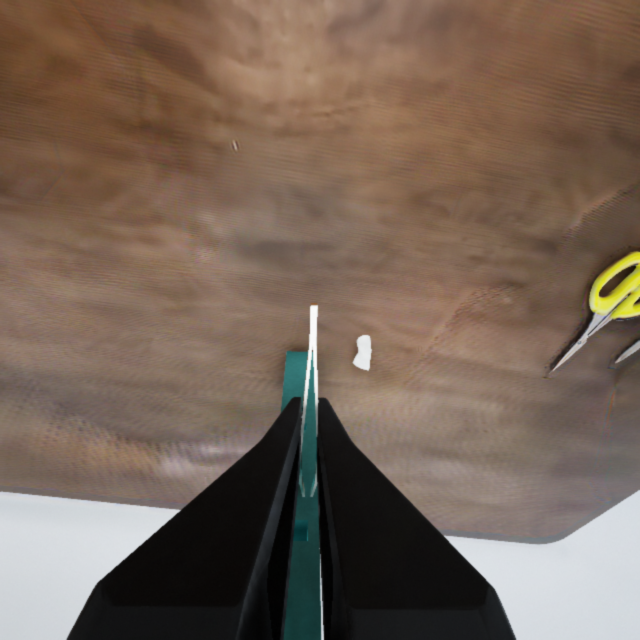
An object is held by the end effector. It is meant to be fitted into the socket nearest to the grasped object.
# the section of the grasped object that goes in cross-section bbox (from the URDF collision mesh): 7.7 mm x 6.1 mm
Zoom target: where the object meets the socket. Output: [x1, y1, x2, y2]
[240, 420, 390, 570]
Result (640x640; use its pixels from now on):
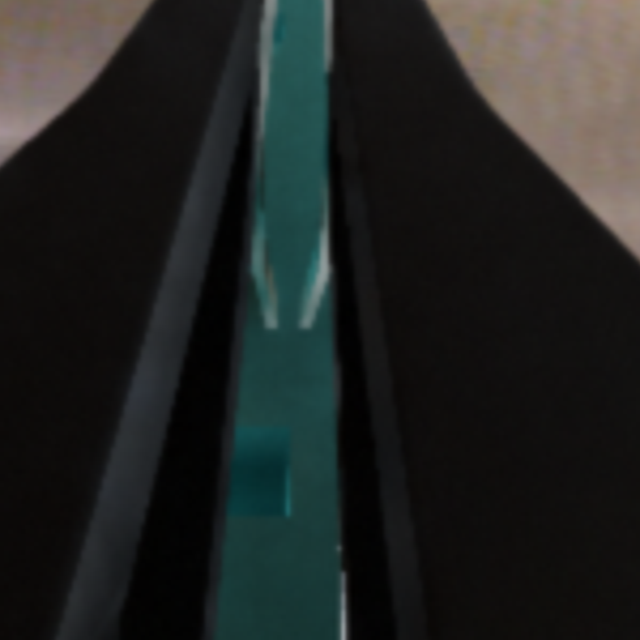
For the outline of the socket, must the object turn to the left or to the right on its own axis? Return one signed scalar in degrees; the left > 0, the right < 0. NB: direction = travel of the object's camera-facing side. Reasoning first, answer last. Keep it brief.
Across its leading end, its midline runs from (264, 314) to (314, 314)
Matched to the socket, that would run from (264, 314) to (314, 314)
So it's rolled about 0°
Final answer: 0
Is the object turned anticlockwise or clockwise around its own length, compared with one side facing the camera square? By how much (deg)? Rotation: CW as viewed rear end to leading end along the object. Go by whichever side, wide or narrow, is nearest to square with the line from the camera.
anticlockwise, 1°
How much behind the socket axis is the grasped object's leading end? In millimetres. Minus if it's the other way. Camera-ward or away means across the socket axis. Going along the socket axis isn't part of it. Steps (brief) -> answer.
Leading end at (289, 314), socket at (242, 469)
Gap along the axis ≈ 29.2 mm
Pushed straight in, it lands at (281, 451)
Its miss has a component of 19.1 px away from the viewer
Scale that way ≈ 10.49 px/mm
Offset = 19.1 / 10.49 = 1.8 mm
Final answer: 1.8
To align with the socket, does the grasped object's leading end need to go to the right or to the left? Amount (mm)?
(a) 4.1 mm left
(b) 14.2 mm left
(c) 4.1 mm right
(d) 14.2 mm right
a
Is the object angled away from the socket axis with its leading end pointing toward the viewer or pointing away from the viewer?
toward
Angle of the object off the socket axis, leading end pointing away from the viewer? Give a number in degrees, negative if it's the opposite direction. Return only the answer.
-11
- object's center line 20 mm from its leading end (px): (293, 159)
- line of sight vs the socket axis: 21°
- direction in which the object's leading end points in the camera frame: [-0.04, 0.91, 0.41]
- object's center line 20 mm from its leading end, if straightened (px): (295, 197)
